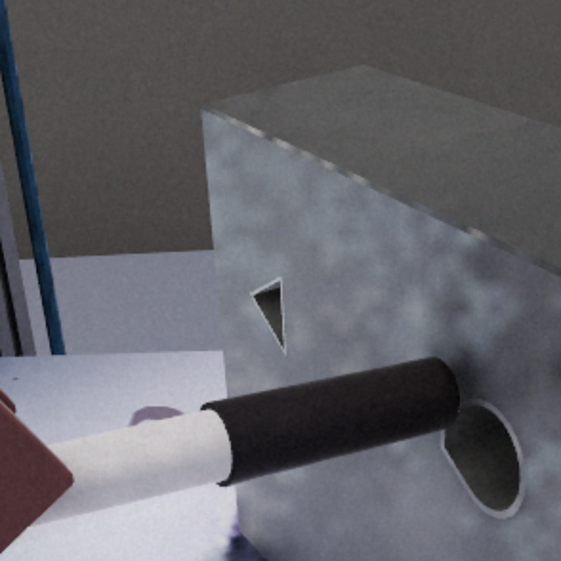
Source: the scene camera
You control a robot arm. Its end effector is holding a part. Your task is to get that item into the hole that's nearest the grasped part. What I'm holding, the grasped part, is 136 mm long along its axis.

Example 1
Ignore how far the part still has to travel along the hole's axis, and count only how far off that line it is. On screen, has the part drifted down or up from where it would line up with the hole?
Up
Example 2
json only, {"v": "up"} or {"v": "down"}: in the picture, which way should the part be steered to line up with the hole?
{"v": "down"}
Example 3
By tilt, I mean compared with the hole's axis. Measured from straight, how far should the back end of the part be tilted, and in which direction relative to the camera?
4°, away from the camera
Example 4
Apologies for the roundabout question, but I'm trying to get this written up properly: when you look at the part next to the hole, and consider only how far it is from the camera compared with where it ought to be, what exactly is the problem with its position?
It's too far from the camera
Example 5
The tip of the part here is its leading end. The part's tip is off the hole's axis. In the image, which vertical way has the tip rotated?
Down
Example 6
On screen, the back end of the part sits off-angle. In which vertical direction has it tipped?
Up
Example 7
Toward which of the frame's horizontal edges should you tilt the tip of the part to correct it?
Toward the top edge
